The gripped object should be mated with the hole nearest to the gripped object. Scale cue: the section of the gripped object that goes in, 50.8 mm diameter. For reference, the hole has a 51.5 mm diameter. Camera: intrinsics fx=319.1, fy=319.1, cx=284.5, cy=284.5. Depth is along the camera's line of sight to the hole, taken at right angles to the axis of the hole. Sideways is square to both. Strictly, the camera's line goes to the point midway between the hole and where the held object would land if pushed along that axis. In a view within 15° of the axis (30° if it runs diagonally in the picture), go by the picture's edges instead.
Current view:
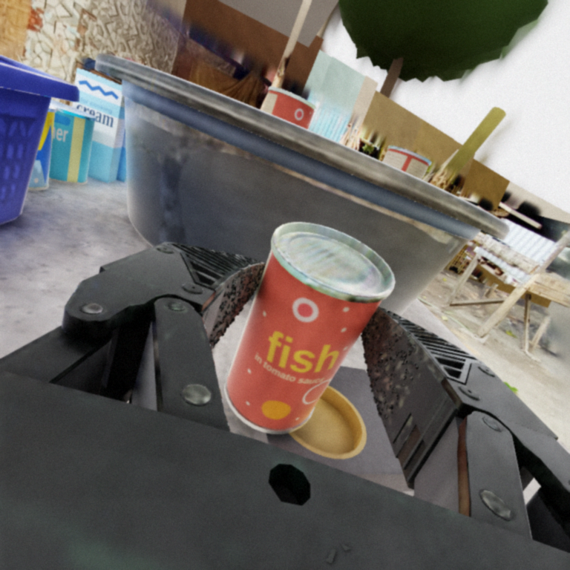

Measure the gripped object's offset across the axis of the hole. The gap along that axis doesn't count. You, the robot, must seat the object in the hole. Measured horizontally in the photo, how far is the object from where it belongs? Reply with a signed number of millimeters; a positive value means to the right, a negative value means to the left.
-29.9 mm
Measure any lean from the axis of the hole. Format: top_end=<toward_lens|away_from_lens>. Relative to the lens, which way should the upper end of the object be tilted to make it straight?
top_end=away_from_lens
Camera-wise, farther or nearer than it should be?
Nearer
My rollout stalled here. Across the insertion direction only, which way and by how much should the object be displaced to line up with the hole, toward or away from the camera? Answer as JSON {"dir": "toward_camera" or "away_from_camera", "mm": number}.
{"dir": "away_from_camera", "mm": 12.6}
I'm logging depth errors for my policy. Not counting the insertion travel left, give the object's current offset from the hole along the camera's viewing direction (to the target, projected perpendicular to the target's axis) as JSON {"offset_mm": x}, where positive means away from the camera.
{"offset_mm": -12.6}
